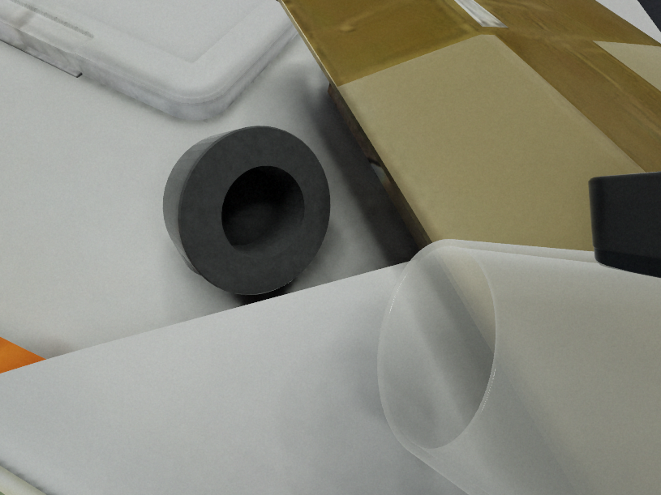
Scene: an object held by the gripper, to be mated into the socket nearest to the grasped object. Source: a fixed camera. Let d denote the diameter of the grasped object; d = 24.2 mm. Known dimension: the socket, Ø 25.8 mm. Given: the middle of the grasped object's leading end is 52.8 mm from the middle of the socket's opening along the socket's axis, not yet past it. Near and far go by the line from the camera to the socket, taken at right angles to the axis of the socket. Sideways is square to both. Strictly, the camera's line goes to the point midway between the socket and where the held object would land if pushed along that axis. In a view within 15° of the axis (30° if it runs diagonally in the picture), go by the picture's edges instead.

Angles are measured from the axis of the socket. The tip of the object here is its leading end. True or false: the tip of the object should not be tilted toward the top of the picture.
False
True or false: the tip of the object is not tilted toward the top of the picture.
True
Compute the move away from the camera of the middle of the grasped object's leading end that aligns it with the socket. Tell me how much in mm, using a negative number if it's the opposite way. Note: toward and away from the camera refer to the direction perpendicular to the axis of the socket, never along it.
0.9
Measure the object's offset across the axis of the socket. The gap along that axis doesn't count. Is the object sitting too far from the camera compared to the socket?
No
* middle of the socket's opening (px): (266, 213)
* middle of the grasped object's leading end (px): (447, 341)
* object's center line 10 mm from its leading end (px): (559, 382)
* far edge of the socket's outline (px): (300, 228)
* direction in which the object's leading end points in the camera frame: [-0.50, 0.05, 0.86]
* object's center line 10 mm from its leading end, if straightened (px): (559, 399)
